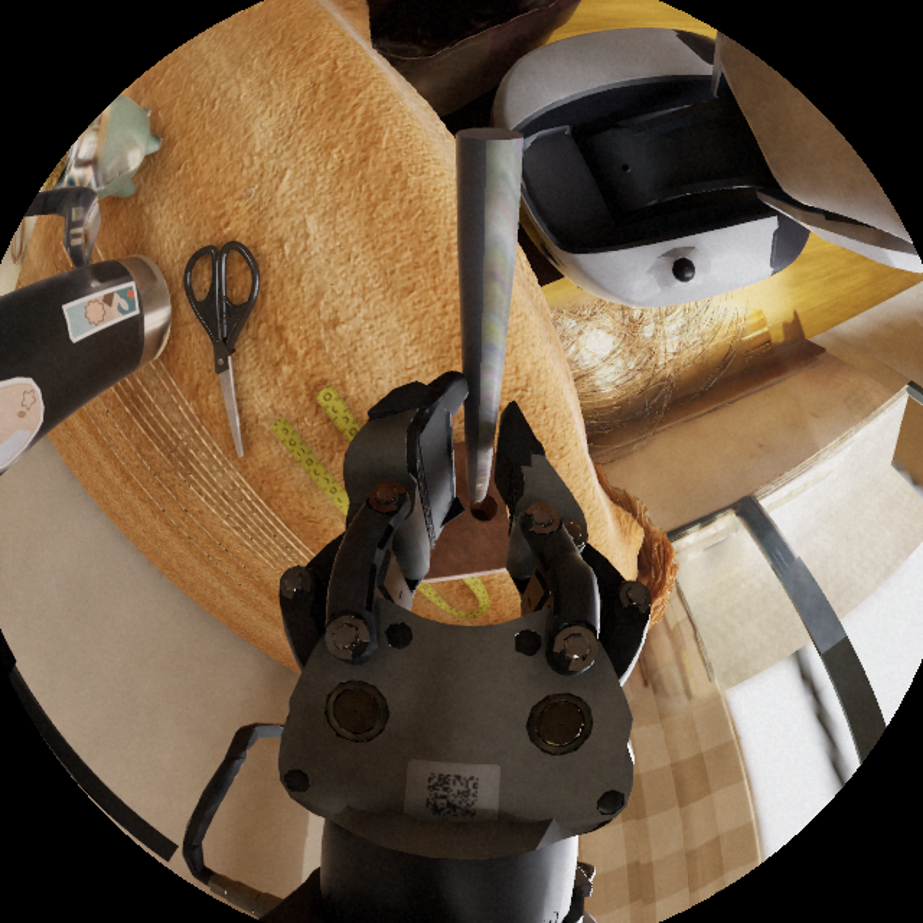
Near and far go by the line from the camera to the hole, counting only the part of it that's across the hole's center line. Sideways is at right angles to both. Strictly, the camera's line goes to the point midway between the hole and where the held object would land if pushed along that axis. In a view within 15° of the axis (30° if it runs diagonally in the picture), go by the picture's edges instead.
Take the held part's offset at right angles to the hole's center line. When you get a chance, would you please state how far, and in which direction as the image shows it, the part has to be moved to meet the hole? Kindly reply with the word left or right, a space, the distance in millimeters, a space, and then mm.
right 6.3 mm

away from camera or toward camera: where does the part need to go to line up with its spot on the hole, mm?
toward camera, 5.7 mm

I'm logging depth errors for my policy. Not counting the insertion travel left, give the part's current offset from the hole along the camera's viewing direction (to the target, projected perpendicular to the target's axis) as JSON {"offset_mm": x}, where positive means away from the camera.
{"offset_mm": 5.7}

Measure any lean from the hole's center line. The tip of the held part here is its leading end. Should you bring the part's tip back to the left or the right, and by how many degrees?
The left, 5°
